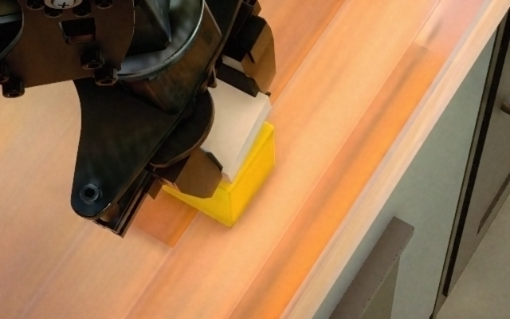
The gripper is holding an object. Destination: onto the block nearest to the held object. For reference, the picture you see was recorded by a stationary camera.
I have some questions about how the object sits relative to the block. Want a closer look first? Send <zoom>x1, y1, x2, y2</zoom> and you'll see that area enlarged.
<zoom>80, 20, 270, 210</zoom>
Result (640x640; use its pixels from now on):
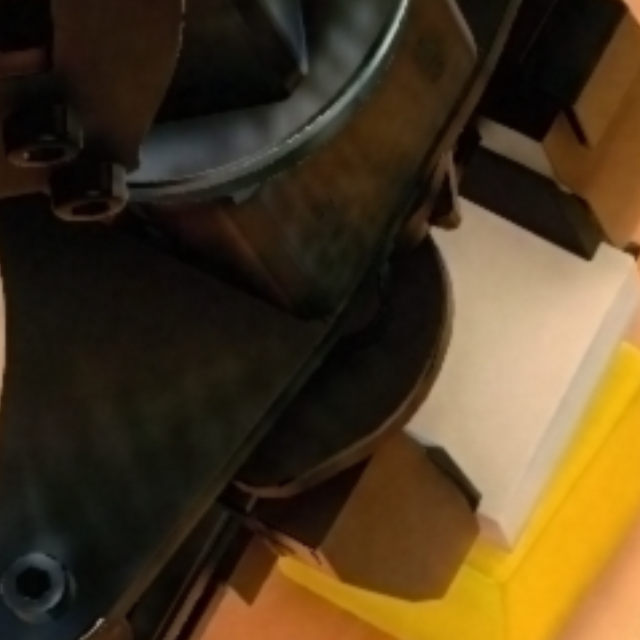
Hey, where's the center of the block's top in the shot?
[455, 400]
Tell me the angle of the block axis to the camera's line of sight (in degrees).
28
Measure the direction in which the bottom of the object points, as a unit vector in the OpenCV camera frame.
[0.08, 0.23, 0.97]
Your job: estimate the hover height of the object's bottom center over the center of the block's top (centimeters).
0.86
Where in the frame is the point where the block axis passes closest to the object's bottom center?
[450, 359]
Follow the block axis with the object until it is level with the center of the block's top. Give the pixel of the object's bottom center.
[453, 403]
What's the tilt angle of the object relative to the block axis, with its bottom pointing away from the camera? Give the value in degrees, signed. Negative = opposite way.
13
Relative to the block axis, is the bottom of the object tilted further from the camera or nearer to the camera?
further
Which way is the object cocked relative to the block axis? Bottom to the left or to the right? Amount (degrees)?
5° right
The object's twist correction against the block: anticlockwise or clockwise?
The twist correction is clockwise.
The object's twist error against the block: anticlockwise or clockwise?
The twist error is anticlockwise.
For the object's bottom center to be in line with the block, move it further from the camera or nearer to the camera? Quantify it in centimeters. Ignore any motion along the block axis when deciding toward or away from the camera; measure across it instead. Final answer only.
0.03 cm further
